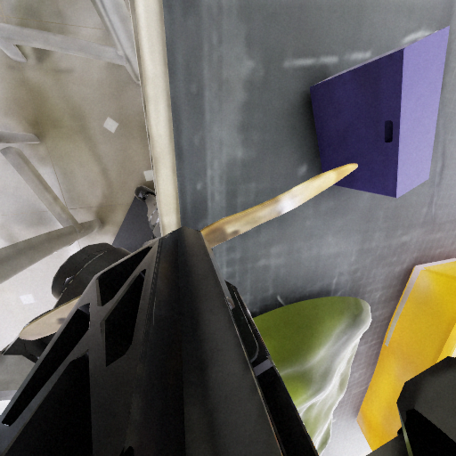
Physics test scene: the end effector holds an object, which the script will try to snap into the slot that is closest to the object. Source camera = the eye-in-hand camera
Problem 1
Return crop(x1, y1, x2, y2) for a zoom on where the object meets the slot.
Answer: crop(276, 60, 456, 240)
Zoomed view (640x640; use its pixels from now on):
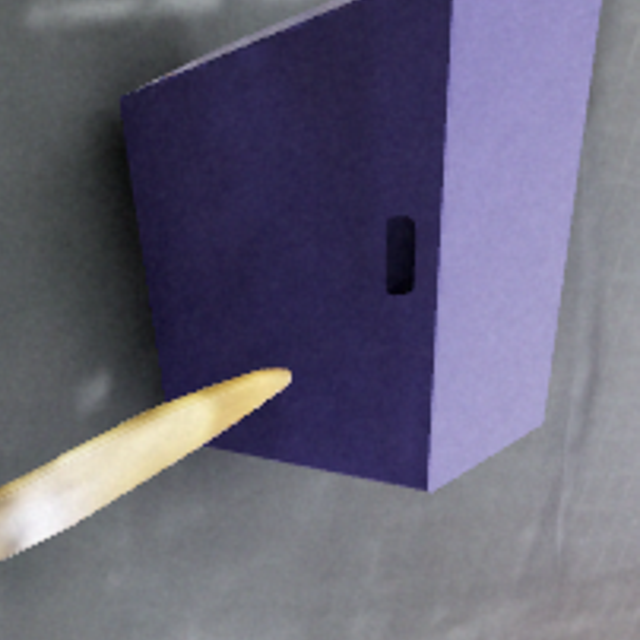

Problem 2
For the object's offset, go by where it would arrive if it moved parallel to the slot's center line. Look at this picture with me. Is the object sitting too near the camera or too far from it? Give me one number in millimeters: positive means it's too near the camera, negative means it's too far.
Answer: +6.1 mm

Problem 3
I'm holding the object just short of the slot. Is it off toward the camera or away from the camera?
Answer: It's off toward the camera.

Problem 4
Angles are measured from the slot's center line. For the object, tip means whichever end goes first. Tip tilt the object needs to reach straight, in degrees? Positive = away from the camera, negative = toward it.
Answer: +10°

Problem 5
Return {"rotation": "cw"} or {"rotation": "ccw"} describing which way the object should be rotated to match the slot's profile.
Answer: {"rotation": "ccw"}

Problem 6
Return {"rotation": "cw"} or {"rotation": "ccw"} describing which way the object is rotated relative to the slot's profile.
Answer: {"rotation": "cw"}

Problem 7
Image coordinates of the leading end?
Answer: [293, 373]

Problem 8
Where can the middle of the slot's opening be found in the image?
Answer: [400, 256]

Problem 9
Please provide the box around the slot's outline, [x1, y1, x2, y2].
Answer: [385, 216, 416, 295]

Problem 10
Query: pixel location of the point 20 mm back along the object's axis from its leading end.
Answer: [135, 455]

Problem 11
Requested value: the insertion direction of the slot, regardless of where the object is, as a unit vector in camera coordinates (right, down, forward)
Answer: [0.86, -0.49, 0.12]

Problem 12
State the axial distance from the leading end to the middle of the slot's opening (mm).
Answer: 27.8

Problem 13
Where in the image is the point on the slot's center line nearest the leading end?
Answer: [230, 351]

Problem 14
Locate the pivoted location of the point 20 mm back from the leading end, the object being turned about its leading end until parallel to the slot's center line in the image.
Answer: [153, 453]

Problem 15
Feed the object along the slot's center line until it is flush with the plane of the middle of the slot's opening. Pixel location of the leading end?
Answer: [473, 270]

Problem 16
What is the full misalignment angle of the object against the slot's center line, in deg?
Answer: 10
